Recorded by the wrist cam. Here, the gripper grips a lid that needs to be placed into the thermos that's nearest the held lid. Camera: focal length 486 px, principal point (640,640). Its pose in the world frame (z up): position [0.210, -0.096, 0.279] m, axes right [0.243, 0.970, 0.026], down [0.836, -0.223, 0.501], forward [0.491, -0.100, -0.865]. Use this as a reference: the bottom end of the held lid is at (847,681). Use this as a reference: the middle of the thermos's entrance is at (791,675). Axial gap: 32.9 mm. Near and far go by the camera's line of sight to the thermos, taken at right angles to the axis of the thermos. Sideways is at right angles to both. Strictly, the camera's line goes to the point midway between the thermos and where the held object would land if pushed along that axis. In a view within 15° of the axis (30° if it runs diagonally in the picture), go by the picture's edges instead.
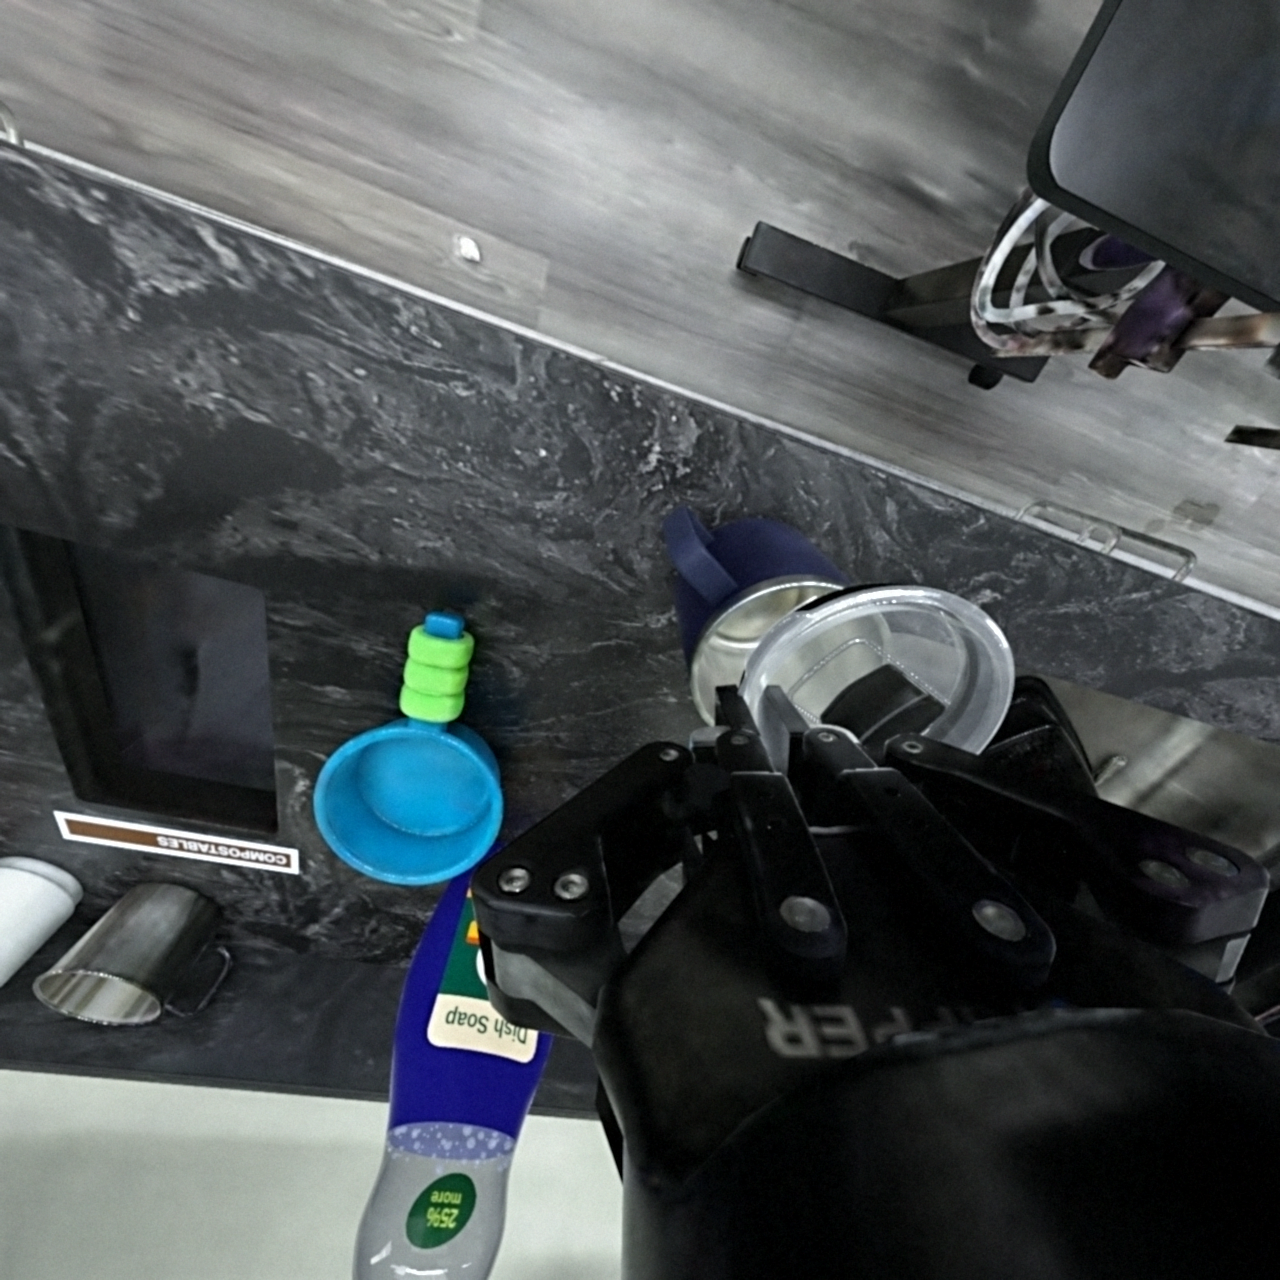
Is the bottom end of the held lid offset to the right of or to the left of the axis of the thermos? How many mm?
17.3 mm right

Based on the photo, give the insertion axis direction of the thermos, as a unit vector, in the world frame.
[0.00, 0.00, -1.00]

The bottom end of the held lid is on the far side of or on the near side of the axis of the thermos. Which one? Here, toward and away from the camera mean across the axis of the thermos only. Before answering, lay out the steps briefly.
Leading end at (847,681), thermos at (791,675)
Gap along the axis ≈ 32.9 mm
Pushed straight in, it lands at (816,637)
Its miss has a component of 21.4 px to the near side
Scale that way ≈ 1.86 px/mm
Offset = 21.4 / 1.86 = 11.5 mm
=> near side

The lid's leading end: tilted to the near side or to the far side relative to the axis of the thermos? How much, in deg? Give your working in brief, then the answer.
If it were straight, the lid would be seen about 42° from end-on
It's seen about 40° from end-on
Its tail end leans 42 - 40 = 2° to the near side, so its leading end points to the far side
=> 2° to the far side

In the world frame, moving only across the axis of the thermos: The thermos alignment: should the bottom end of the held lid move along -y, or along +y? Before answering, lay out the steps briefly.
Move right ≈ -17.3 mm, along [-0.34, 0.94, 0.00]
Move to the far side ≈ 11.5 mm, along [0.94, 0.34, 0.00]
y: -17.3 × 0.94 + 11.5 × 0.34 = -12.4 mm
=> -y

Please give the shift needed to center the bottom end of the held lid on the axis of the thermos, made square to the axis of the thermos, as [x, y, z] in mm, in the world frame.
[16.7, -12.3, 0.0]

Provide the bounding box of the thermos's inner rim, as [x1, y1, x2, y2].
[697, 588, 886, 745]

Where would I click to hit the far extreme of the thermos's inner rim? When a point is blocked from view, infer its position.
(828,734)

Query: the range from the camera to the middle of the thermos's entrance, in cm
22.7 cm

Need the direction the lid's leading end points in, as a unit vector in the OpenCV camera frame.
[-0.01, -0.47, 0.88]

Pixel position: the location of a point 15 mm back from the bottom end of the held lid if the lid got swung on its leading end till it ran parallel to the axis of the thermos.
(864,707)

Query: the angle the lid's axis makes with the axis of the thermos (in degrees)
2
